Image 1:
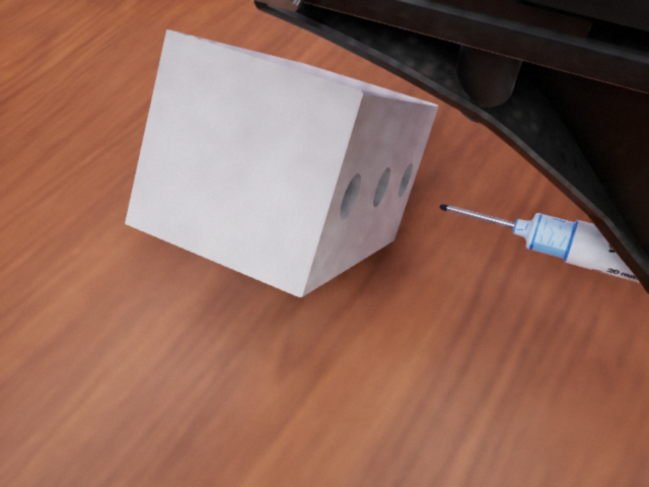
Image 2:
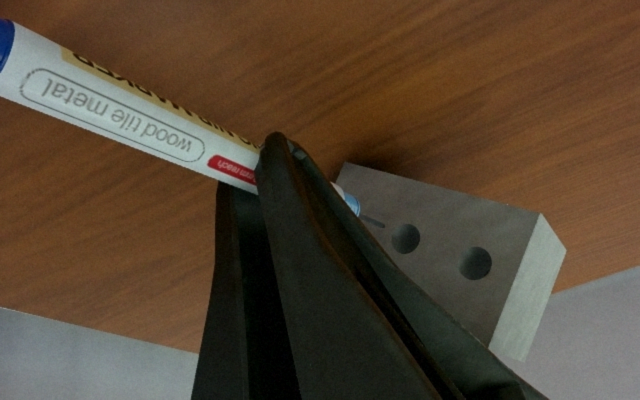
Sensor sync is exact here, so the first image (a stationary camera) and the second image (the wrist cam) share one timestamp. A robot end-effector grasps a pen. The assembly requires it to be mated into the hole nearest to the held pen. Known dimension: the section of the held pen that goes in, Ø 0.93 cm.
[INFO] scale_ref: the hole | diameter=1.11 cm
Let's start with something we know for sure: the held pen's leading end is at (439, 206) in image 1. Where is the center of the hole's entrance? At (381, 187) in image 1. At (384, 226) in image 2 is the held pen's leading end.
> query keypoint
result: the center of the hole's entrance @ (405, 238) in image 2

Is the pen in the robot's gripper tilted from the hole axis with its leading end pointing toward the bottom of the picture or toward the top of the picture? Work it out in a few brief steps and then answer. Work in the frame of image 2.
Leading end at (384, 226)
50 mm back along its center line: (292, 186)
If it were straight, that would be at (297, 171)
The difference has a component of 13.2 px toward the bottom of the picture
At about 3.5 px/mm, that's 13.2 / 3.5 = 3.8 mm
Its back end leans asin(3.8 / 50) = 4° that way, so its leading end points toward the top of the picture
=> up

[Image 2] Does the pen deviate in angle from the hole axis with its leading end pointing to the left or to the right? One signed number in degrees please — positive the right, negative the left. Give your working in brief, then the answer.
Leading end at (384, 226)
50 mm back along its center line: (292, 186)
If it were straight, that would be at (297, 171)
The difference has a component of 5.5 px to the left
At about 3.28 px/mm, that's 5.5 / 3.28 = 1.7 mm
Its back end leans asin(1.7 / 50) = 2° that way, so its leading end points to the right
=> +2

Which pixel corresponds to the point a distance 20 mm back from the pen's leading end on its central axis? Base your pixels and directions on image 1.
(517, 226)

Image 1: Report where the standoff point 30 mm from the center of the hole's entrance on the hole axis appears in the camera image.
(491, 226)

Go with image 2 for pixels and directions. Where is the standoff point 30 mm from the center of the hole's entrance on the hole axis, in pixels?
(365, 213)

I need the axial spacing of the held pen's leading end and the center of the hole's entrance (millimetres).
16.0 mm

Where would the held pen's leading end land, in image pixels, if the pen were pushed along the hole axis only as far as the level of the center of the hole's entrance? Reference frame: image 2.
(404, 239)

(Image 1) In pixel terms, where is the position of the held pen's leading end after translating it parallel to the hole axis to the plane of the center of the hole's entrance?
(382, 185)
